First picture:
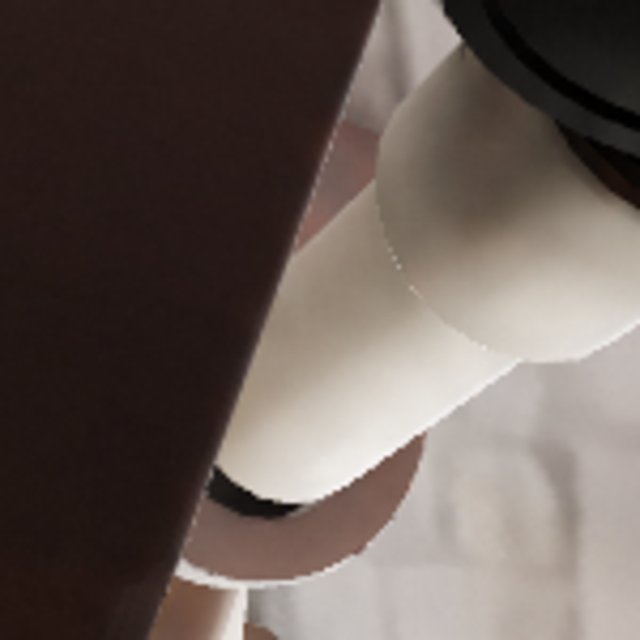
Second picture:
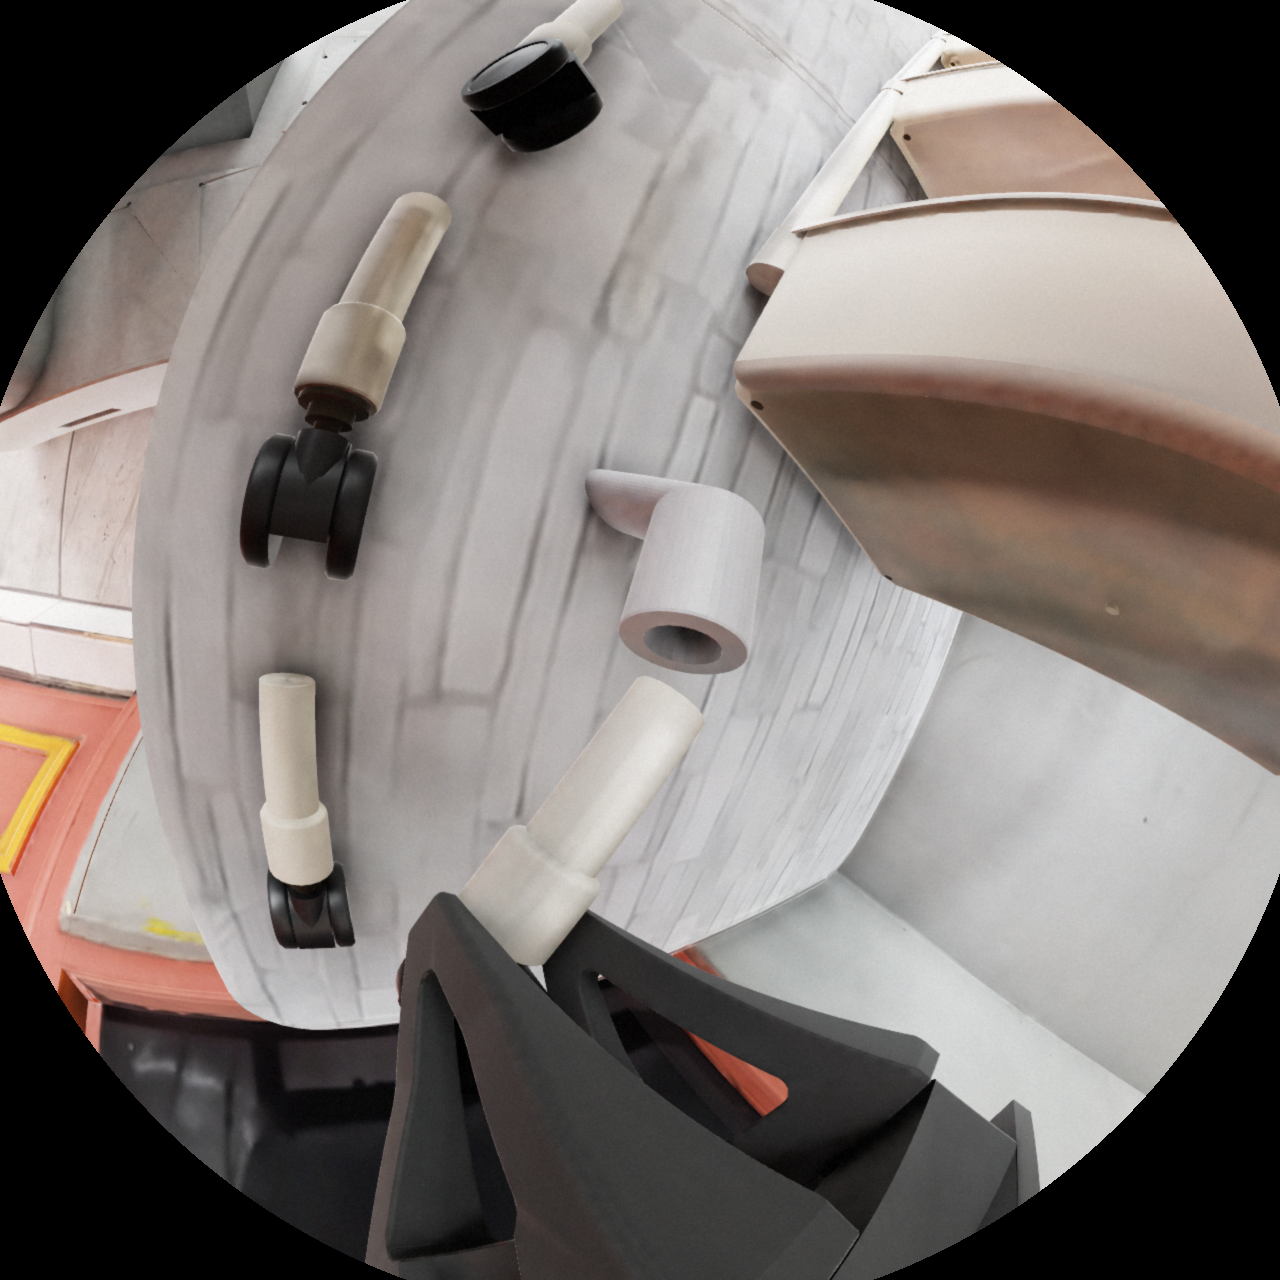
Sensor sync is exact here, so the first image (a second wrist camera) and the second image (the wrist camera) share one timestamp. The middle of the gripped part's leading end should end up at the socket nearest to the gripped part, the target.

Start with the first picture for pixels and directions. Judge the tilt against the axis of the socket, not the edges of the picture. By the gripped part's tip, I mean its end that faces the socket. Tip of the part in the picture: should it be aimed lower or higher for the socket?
higher
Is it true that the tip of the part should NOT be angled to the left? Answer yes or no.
yes
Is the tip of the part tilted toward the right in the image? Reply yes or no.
no
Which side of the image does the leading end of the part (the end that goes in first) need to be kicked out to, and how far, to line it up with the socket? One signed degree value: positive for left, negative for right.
-16°
